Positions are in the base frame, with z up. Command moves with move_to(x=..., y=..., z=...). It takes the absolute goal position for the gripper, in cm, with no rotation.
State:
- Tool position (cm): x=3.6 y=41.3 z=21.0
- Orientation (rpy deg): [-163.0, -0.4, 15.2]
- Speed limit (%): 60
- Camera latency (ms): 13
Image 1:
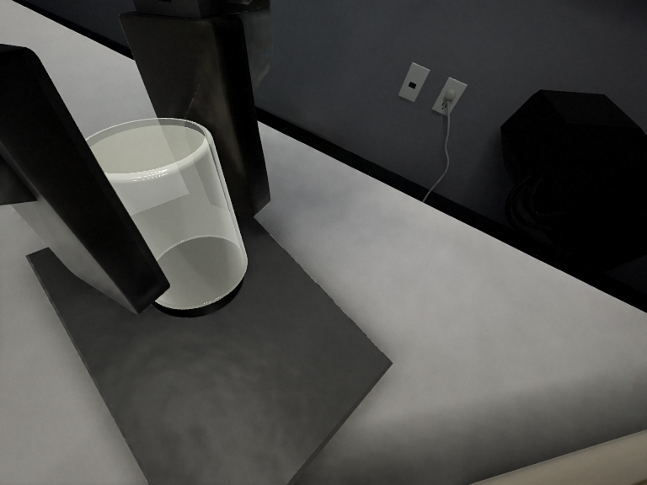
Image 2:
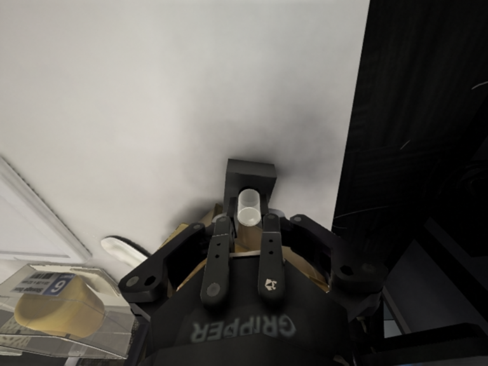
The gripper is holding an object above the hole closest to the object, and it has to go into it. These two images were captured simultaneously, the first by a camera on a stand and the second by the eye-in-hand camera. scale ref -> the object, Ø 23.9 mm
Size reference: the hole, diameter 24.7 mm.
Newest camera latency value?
13 ms
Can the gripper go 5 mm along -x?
move_to(x=3.1, y=41.3, z=21.0)
